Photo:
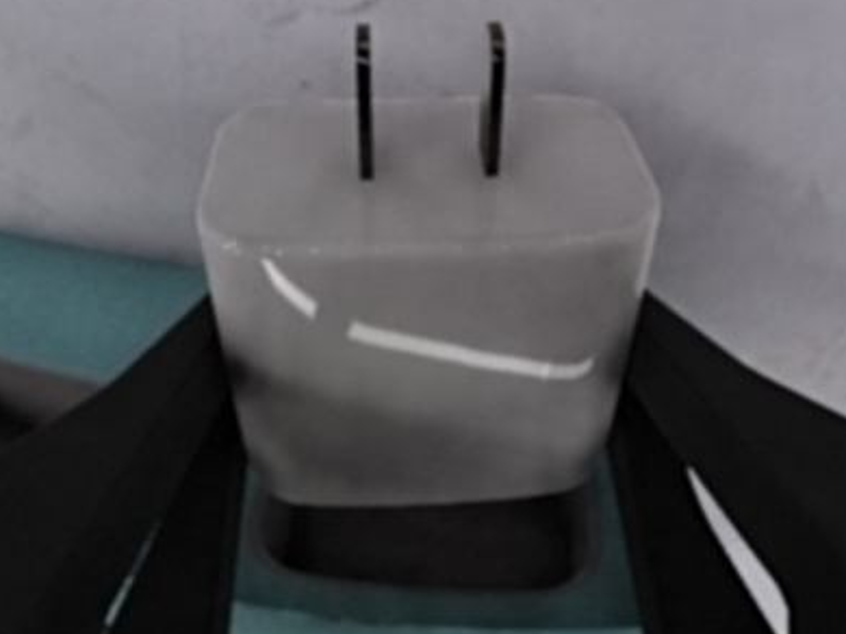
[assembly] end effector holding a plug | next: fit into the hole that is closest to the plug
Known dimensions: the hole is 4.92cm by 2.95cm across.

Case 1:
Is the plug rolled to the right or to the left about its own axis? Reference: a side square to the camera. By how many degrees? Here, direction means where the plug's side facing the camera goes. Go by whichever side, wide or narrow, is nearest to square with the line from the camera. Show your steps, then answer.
Across its leading end, its midline runs from (258,431) to (587,417)
Square to the camera, that would run from (259,422) to (589,426)
So it's rolled about 4° to the right
So: right, 4°
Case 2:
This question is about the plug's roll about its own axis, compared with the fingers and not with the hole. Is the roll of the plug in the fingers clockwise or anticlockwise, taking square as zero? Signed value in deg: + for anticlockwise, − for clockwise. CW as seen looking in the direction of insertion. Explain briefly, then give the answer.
Across its leading end, its midline runs from (258,431) to (587,417)
Square in the fingers, that would run from (258,427) to (588,421)
So it's rolled about 2° anticlockwise
So: 2
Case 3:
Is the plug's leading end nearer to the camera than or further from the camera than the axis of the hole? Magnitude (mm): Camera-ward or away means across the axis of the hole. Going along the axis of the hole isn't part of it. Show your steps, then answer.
Leading end at (424,430), hole at (426,506)
Gap along the axis ≈ 18.1 mm
Pushed straight in, it lands at (425,492)
Its miss has a component of 13.3 px further from the camera
Scale that way ≈ 5.17 px/mm
Offset = 13.3 / 5.17 = 2.6 mm
So: further, 2.6 mm
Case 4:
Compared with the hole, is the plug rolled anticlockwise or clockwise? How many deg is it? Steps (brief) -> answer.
Across its leading end, its midline runs from (258,431) to (587,417)
Matched to the hole, that would run from (262,412) to (590,436)
So it's rolled about 9° anticlockwise
So: anticlockwise, 9°
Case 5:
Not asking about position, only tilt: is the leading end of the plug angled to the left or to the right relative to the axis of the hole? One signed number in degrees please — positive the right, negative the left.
-1
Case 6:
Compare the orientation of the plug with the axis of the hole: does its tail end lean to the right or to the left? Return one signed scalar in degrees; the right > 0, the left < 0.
1
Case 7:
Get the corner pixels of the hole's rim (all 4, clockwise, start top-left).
(288,419), (583,437), (590,591), (249,566)
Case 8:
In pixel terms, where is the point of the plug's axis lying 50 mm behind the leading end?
(427,151)
